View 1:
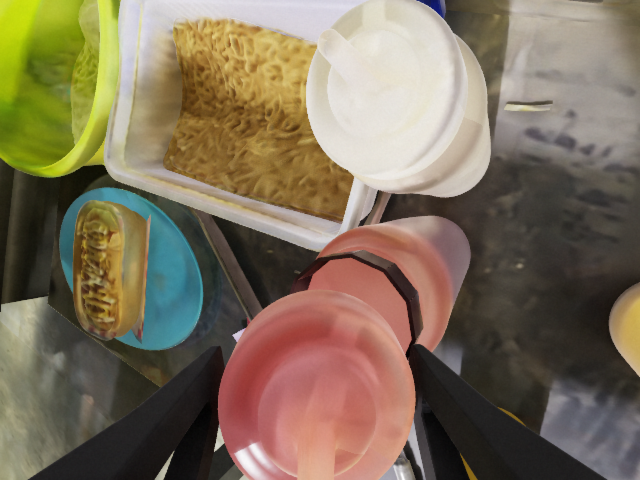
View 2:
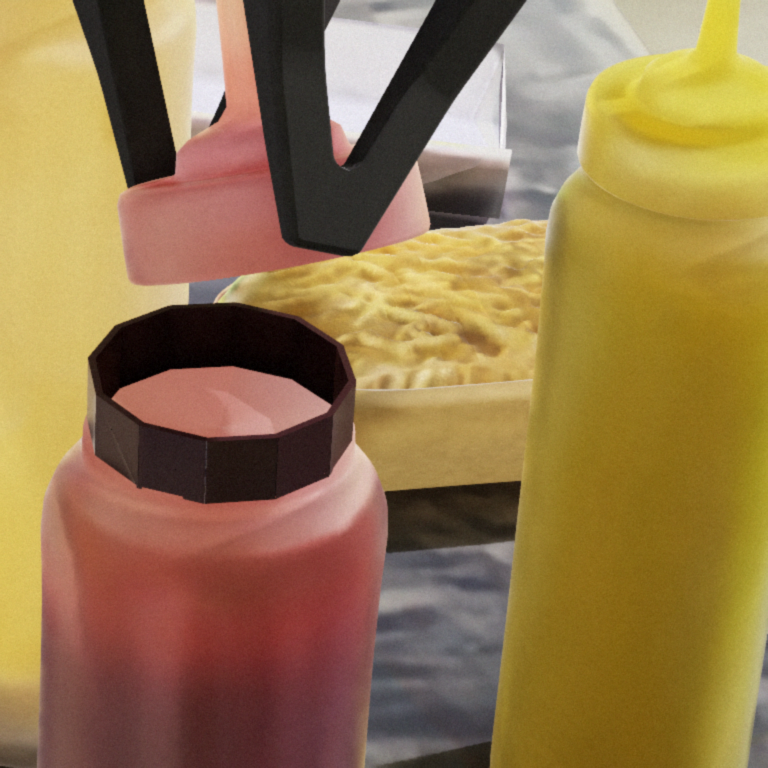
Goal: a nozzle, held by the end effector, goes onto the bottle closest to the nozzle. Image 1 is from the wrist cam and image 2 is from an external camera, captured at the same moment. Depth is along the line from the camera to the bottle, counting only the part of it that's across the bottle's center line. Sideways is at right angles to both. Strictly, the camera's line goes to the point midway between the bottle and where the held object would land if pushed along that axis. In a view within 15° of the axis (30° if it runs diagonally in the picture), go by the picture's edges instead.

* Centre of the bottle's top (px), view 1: (344, 322)
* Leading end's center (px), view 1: (316, 378)
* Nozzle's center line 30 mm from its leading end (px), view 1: (315, 444)
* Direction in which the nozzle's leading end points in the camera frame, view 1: [0.00, -0.10, 0.99]
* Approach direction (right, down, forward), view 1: [0.44, -0.09, 0.89]
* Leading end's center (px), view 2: (280, 257)
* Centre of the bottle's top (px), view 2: (220, 368)
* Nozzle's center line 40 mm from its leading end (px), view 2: (243, 43)
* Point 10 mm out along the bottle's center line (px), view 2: (223, 322)
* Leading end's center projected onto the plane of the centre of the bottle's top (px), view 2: (274, 356)
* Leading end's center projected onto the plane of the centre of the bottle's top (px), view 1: (343, 352)
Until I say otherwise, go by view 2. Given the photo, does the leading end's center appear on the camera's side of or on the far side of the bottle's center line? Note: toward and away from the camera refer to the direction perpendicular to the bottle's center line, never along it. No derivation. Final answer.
Far side
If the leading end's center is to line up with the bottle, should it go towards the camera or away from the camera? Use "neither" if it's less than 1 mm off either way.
Towards
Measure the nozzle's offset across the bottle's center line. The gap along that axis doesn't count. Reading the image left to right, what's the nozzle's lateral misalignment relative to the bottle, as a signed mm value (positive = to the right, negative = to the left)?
+10.0 mm
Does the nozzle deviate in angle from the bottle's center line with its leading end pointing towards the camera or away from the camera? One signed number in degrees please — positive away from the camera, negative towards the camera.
-23
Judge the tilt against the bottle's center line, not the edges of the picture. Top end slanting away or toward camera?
away
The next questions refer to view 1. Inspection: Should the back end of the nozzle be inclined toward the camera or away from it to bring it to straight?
The back end should be inclined 19° away from the camera.
